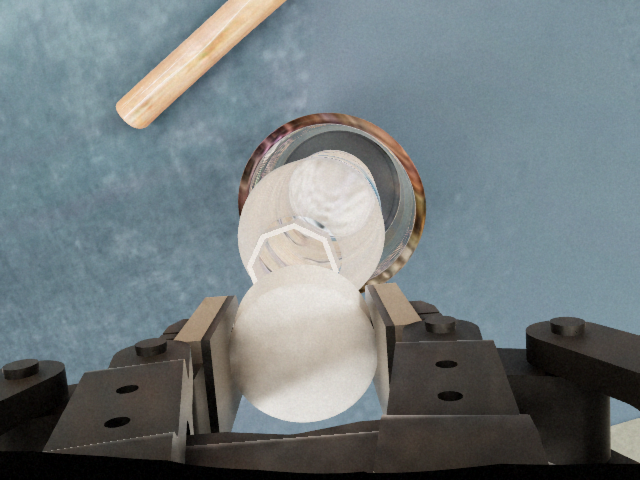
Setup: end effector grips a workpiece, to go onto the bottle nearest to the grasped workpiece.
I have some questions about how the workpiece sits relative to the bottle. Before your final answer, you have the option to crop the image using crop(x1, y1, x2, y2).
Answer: crop(100, 130, 410, 440)
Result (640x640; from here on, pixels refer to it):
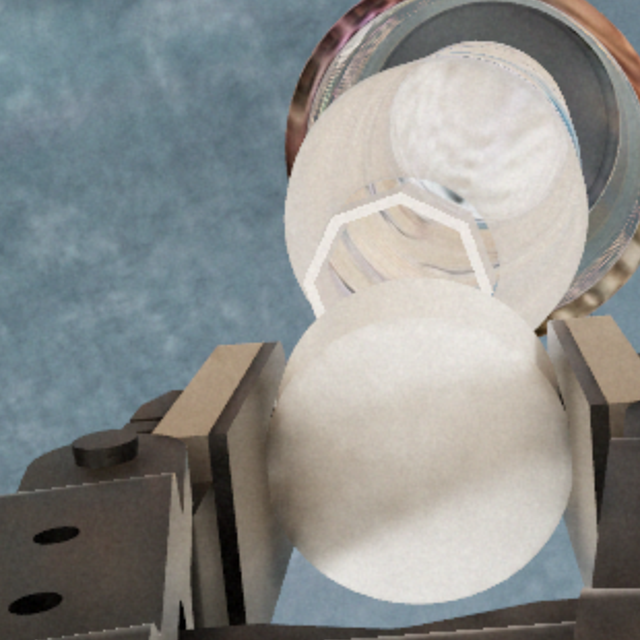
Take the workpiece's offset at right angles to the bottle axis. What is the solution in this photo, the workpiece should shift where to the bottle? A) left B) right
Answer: A
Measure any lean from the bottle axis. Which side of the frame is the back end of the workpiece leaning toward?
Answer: Right
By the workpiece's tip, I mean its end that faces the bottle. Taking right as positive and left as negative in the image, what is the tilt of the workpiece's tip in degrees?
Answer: -5°
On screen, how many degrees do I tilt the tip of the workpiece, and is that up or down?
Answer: 5°, down
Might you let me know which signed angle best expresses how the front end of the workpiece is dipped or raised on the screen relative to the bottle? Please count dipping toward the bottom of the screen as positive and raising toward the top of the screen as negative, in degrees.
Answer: -5°
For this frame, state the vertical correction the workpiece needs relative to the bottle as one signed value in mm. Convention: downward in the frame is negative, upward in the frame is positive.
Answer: +6.9 mm
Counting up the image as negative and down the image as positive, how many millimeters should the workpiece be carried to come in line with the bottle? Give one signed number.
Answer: -6.9 mm
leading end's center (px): (420, 413)
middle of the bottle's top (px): (397, 287)
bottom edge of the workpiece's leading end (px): (420, 541)
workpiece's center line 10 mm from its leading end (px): (419, 452)
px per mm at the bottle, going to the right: 7.5
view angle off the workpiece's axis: 23 deg
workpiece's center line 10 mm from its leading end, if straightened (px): (410, 442)
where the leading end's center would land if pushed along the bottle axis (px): (443, 338)
